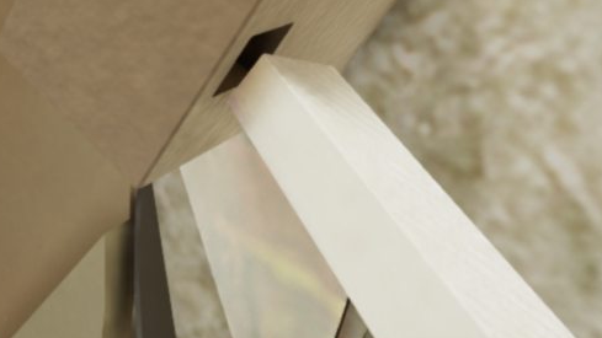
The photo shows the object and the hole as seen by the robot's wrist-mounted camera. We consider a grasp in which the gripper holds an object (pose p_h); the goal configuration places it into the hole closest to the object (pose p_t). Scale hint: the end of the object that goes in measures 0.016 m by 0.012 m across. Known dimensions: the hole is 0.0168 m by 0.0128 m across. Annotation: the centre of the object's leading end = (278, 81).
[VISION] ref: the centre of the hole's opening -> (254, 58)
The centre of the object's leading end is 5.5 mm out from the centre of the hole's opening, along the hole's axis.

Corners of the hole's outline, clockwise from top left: (251, 36), (294, 21), (256, 77), (211, 98)
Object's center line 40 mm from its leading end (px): (436, 297)
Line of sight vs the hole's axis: 76.0 degrees
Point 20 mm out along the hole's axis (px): (352, 139)
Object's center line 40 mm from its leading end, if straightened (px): (498, 262)
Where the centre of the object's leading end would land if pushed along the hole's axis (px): (252, 60)

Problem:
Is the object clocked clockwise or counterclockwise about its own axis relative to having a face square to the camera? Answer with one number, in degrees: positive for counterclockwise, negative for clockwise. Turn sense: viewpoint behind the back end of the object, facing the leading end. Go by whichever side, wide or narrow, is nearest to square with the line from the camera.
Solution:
+30.4

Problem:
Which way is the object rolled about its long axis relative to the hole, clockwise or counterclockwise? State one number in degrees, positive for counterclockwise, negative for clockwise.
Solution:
0.0

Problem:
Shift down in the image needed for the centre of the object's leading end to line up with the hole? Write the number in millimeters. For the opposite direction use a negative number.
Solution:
-0.4

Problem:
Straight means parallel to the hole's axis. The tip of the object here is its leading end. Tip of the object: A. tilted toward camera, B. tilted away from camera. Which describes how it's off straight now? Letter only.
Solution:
B

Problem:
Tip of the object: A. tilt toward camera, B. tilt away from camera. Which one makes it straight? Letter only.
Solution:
A
